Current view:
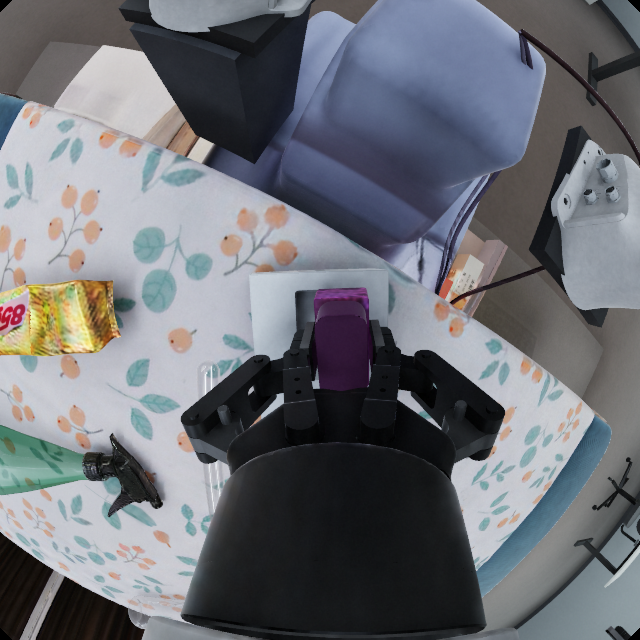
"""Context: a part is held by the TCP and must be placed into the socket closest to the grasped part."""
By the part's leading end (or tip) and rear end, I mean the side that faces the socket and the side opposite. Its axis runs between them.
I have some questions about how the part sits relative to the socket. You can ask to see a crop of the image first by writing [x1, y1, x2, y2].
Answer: [200, 230, 400, 430]
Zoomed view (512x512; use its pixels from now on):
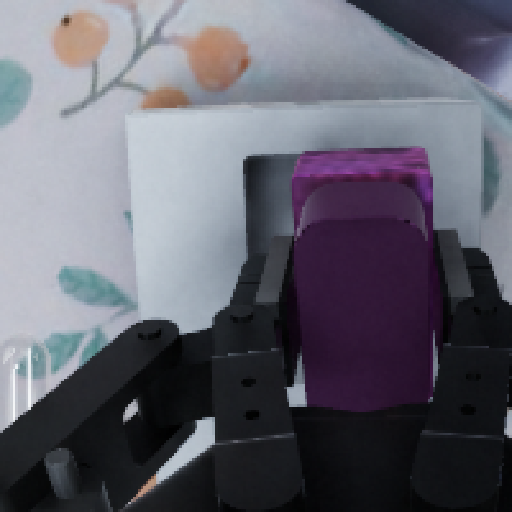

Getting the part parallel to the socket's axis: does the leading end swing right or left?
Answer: left

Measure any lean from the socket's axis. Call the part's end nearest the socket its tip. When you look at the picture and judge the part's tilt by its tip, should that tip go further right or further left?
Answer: The tip should go further left.

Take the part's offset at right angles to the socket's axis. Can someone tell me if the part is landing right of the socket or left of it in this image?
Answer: It's landing right of it.

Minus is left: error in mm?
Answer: 13.5 mm

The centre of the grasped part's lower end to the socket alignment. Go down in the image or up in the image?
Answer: down

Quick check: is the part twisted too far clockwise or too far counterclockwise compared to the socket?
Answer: counterclockwise

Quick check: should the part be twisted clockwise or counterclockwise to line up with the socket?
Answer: clockwise

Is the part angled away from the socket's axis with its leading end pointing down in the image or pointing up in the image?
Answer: up

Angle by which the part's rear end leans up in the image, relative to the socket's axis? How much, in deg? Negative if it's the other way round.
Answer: -12

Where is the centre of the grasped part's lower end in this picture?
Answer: (367, 263)

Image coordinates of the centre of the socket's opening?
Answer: (311, 272)

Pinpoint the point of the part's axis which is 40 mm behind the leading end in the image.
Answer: (365, 342)

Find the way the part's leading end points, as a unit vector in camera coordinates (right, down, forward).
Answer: [0.08, -0.39, 0.92]

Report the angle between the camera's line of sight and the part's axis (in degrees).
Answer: 26°

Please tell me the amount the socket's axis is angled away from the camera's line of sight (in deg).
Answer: 16°

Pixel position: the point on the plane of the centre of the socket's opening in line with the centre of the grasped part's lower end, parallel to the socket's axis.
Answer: (359, 255)

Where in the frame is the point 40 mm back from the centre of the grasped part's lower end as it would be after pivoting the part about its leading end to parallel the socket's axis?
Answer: (407, 306)
